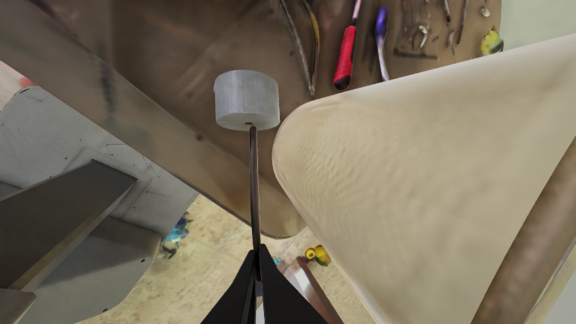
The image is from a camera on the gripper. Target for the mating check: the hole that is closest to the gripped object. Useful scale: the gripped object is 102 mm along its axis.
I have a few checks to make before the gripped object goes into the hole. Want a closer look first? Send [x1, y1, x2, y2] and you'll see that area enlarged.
[210, 90, 310, 190]
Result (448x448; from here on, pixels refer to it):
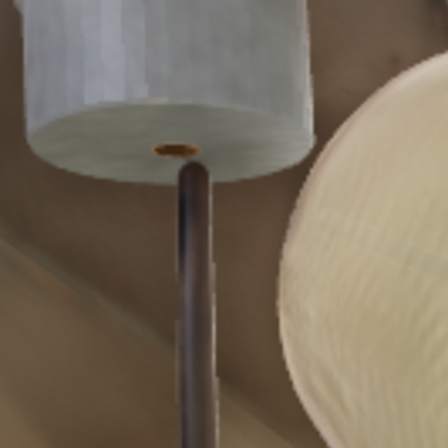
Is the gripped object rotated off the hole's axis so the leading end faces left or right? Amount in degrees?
0 deg
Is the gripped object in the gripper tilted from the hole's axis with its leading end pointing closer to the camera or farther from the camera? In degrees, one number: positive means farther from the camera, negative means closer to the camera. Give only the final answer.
1
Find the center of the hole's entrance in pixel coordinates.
(176, 150)
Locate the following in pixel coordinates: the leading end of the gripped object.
(193, 161)
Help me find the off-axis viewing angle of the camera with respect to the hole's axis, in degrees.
74
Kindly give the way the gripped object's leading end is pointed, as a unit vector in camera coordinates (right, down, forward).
[-0.06, -1.00, 0.08]
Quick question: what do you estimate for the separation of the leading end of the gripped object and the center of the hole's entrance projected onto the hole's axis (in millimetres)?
1.0
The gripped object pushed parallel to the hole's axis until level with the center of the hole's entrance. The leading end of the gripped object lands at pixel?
(192, 155)
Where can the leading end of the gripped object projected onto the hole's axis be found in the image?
(176, 157)
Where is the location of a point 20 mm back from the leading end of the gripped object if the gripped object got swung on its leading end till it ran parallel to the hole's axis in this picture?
(198, 291)
